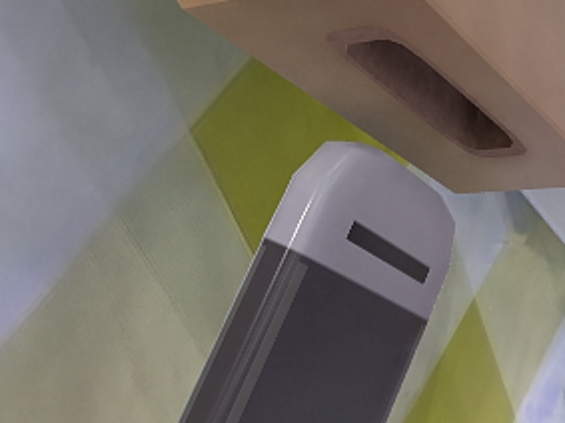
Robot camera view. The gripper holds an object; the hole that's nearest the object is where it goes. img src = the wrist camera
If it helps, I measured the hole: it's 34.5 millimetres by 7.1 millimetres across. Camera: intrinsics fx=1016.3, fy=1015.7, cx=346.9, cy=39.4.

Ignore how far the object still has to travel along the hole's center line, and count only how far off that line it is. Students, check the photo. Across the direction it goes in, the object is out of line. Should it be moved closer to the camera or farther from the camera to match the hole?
Closer
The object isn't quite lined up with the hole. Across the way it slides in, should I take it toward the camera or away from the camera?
toward
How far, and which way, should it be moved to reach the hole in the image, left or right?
4 mm right
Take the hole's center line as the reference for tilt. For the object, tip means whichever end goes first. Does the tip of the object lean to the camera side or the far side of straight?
It leans to the camera side, by 7.2°.
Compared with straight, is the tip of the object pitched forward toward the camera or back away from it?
The tip is pitched forward toward the camera.
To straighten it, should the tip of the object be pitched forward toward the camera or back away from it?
The tip should be pitched back away from the camera.
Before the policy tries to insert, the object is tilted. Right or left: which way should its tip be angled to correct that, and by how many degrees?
Left, 19.8 degrees
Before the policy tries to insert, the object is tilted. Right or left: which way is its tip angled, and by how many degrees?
Right, 19.8 degrees
